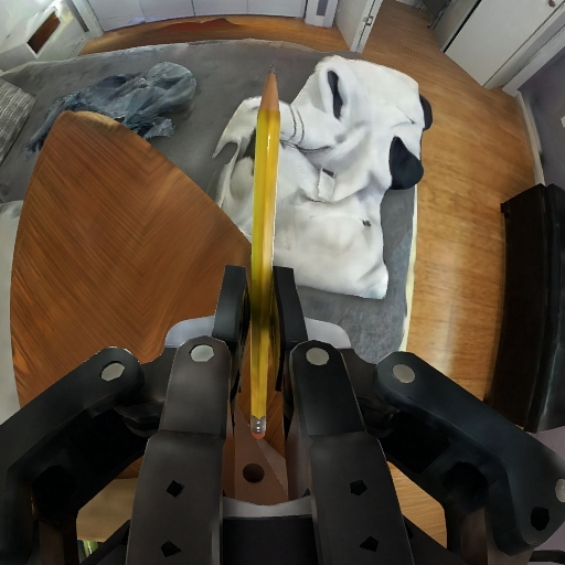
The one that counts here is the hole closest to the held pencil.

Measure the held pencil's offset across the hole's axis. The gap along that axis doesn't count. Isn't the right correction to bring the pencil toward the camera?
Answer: Yes
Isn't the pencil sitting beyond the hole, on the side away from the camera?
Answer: Yes
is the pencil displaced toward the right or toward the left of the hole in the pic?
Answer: toward the right
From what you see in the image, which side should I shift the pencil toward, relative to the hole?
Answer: The left
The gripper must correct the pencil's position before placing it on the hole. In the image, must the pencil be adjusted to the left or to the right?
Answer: To the left
